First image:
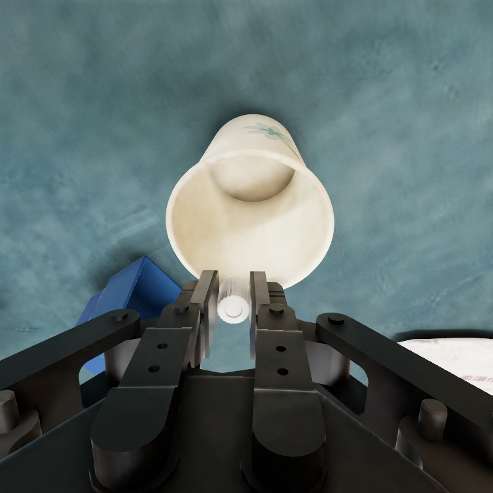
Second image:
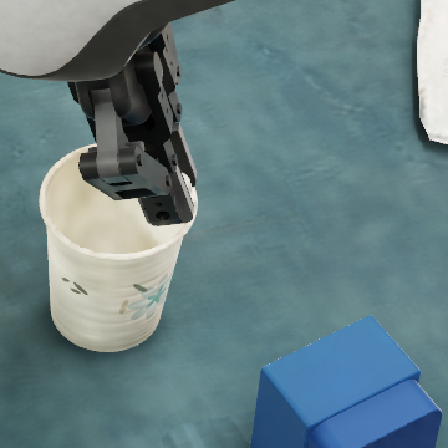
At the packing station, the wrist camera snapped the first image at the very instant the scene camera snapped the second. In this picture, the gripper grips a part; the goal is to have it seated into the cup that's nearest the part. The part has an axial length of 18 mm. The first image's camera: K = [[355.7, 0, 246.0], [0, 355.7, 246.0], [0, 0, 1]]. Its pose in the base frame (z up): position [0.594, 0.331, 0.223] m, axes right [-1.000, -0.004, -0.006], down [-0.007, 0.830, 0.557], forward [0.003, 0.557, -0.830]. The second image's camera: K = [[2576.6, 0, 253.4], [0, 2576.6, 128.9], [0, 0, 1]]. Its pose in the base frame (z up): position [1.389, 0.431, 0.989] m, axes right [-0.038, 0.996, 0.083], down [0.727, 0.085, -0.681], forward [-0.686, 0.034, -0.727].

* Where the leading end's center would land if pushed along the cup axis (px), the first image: [235, 283]
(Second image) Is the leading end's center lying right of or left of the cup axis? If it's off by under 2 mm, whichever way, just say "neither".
Right
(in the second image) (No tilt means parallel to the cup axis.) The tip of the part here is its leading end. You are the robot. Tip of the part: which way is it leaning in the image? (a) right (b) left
a
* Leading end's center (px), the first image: [234, 290]
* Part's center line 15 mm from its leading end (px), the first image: [233, 306]
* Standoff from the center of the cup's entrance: 5.0 mm
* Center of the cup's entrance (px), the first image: [249, 232]
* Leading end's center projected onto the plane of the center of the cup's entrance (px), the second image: [180, 215]
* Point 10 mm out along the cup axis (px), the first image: [249, 244]
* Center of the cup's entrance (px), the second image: [118, 199]
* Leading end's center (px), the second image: [181, 208]
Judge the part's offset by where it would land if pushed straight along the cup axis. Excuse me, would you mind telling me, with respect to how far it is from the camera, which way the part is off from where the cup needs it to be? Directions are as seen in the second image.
Too near the camera
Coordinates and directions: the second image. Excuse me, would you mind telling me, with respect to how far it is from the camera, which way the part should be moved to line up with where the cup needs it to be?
Farther from the camera
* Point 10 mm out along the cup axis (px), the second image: [119, 185]
